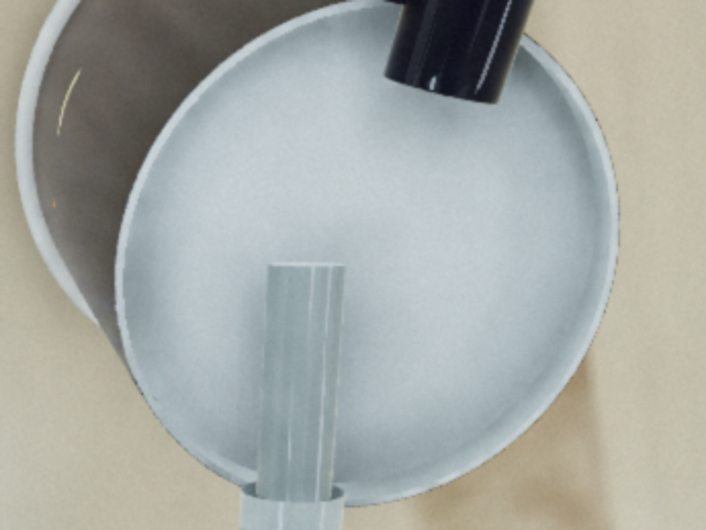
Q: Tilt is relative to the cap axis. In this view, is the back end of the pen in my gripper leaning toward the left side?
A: No
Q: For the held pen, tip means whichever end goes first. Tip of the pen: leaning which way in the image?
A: Left
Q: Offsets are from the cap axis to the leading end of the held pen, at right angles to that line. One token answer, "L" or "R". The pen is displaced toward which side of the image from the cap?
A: L
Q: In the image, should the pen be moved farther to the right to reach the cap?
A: Yes
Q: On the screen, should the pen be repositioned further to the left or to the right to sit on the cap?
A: It should be repositioned further to the right.
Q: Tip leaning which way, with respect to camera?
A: Away from the camera.
